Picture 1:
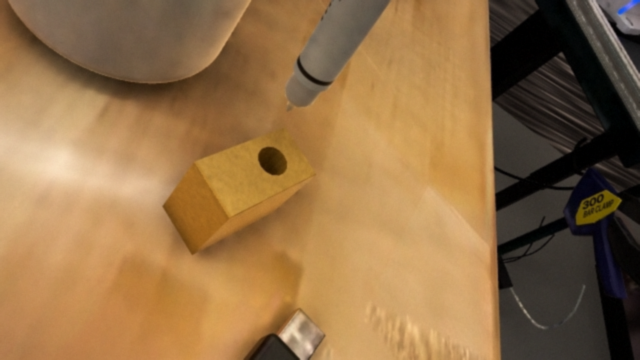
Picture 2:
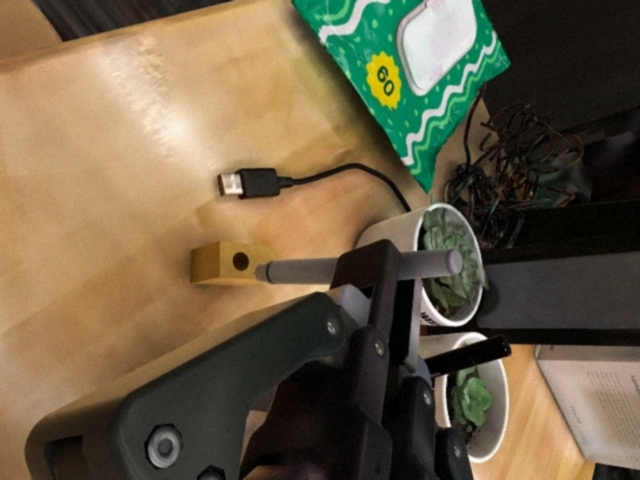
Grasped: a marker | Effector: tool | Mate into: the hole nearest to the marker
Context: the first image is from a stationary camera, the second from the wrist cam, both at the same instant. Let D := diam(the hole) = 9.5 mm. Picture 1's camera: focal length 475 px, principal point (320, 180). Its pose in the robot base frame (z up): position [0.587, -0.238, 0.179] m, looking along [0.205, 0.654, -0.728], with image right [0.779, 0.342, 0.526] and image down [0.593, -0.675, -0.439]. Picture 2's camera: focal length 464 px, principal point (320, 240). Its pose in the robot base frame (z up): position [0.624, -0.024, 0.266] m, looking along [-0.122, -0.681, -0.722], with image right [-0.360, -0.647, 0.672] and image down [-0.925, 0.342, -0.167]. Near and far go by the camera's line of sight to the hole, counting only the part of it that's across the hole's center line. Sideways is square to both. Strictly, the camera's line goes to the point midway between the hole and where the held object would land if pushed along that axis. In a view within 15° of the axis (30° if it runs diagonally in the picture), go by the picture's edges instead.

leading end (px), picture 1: (287, 110)
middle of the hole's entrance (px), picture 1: (272, 160)
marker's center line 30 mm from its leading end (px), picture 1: (342, 30)
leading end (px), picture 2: (252, 273)
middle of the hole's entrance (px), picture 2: (240, 261)
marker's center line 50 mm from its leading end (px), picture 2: (329, 269)
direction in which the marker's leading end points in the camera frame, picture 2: [-0.69, 0.08, 0.71]
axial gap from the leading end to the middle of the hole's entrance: 13.9 mm
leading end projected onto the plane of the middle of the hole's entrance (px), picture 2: (236, 276)
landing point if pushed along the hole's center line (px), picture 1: (265, 136)
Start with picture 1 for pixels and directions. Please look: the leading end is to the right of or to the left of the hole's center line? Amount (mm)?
left, 6.4 mm
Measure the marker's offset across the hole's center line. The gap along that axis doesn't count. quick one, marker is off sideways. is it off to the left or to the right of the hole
to the left
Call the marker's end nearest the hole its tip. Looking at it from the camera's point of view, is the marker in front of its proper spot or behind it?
behind
